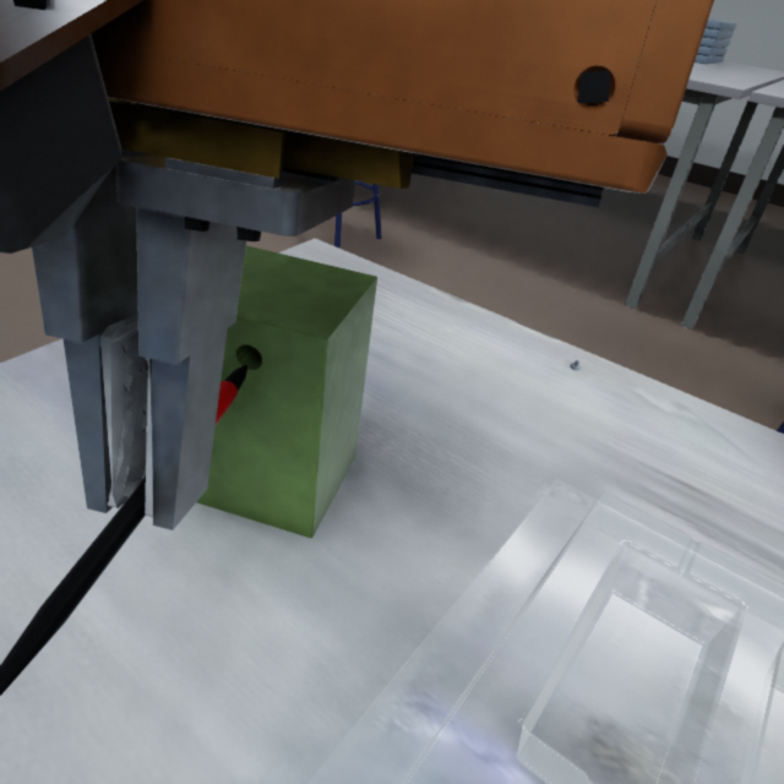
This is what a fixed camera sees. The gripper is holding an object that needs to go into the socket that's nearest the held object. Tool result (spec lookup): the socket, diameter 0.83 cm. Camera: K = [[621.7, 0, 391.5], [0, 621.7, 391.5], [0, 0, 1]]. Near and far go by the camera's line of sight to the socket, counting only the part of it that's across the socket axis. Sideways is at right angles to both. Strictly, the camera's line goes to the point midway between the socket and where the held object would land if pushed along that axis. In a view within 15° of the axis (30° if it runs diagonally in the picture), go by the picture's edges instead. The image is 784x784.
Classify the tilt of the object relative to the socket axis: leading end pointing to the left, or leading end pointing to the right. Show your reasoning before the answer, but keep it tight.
Leading end at (246, 366)
50 mm back along its center line: (157, 480)
If it were straight, that would be at (141, 475)
The difference has a component of 14.6 px to the right
At about 4.6 px/mm, that's 14.6 / 4.6 = 3.2 mm
Its tail end leans asin(3.2 / 50) = 4° that way, so its leading end points to the left
So: left
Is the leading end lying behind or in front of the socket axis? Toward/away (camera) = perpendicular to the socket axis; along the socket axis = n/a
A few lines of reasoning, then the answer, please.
Leading end at (246, 366), socket at (249, 357)
Gap along the axis ≈ 1.6 mm
Pushed straight in, it lands at (248, 363)
Its miss has a component of 5.0 px away from the viewer
Scale that way ≈ 2.64 px/mm
Offset = 5.0 / 2.64 = 1.9 mm
So: behind
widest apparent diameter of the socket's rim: 29 px
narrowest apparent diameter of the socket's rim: 22 px
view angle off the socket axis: 41°
